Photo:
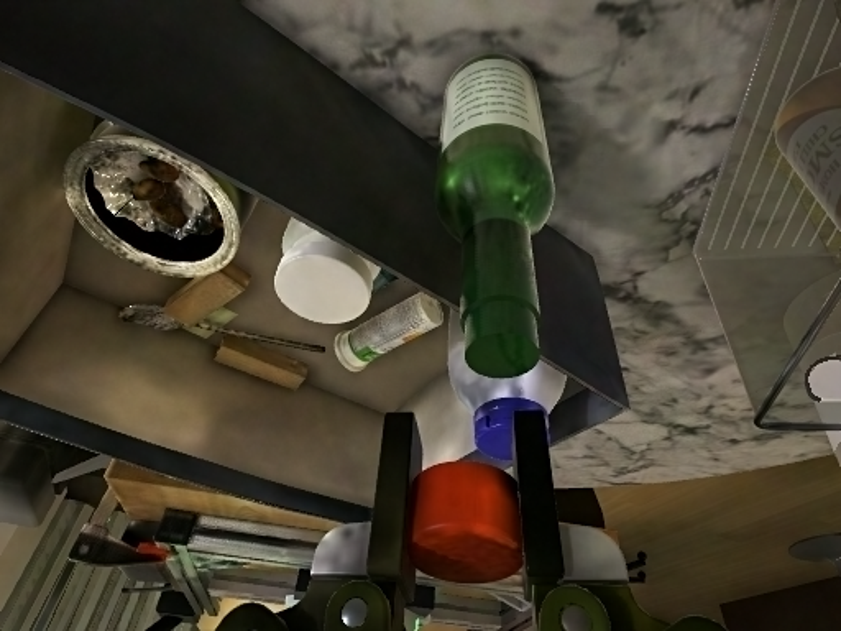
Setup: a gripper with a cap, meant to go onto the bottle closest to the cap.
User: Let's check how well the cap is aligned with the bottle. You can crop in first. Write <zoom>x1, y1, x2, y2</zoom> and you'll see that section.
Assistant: <zoom>270, 151, 750, 631</zoom>
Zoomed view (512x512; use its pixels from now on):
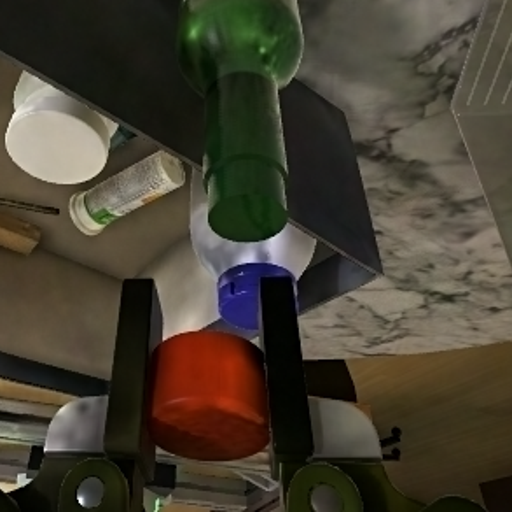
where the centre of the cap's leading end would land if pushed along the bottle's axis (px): (210, 199)
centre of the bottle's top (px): (247, 219)
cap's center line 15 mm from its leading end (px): (207, 433)

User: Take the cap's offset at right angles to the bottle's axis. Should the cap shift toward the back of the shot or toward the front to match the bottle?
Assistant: Toward the back
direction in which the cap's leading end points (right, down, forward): [0.08, -0.64, 0.77]
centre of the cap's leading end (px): (208, 364)
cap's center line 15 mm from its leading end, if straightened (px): (207, 438)
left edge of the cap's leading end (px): (149, 363)

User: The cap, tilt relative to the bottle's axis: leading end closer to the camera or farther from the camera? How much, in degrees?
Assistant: farther, 8°

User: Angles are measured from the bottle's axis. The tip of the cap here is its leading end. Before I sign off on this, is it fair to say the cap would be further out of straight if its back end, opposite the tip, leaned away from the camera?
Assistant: No

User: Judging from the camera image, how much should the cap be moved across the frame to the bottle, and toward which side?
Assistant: 10.2 mm toward the right

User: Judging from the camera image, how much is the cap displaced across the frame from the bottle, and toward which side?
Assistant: 10.2 mm toward the left
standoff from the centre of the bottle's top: 46.8 mm
